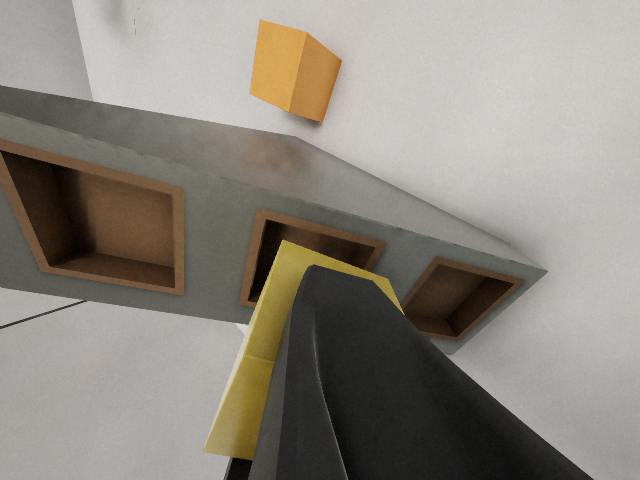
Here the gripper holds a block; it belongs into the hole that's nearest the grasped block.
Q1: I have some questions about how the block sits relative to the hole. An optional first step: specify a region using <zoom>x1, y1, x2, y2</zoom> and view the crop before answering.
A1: <zoom>200, 140, 470, 410</zoom>
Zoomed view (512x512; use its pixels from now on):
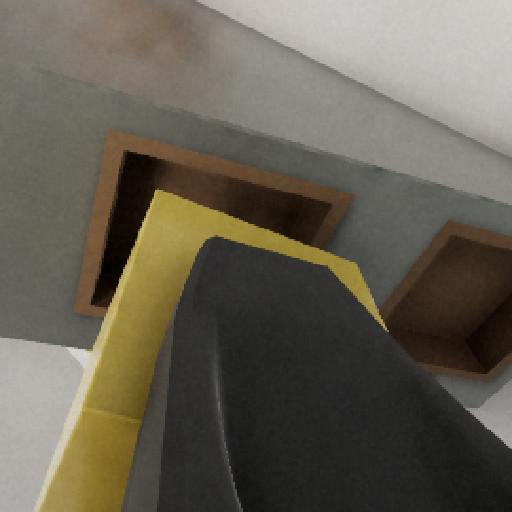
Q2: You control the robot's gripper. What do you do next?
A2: Swing the block's rear end 3 degrees right and 5 degrees to the far side, pivoting on its leading end. Roll it 5 degrees counterclockwise, as seen from its rear end. Shift the block 3.1 mm left. Then push it straight in.
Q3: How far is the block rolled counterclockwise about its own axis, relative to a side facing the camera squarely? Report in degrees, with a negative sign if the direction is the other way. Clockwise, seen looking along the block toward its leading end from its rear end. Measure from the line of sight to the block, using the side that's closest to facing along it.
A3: -22
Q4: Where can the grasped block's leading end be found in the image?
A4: [219, 303]
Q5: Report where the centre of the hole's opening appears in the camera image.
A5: [203, 258]
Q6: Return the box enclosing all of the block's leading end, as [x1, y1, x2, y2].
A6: [96, 187, 357, 388]
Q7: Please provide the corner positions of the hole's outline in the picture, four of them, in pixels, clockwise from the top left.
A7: [123, 149], [333, 203], [259, 334], [89, 305]
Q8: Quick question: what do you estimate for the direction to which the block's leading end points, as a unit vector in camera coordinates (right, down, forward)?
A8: [0.00, -0.46, 0.89]
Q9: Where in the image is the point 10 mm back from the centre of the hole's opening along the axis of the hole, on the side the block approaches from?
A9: [203, 290]
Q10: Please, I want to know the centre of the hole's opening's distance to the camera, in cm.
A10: 9.3 cm
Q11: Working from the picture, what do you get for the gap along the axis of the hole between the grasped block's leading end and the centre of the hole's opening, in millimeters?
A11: 13.1
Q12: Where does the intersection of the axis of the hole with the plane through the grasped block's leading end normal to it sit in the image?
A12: [203, 302]
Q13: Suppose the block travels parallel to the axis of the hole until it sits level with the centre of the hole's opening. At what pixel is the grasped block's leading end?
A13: [217, 259]
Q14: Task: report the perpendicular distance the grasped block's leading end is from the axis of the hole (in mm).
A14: 3.1
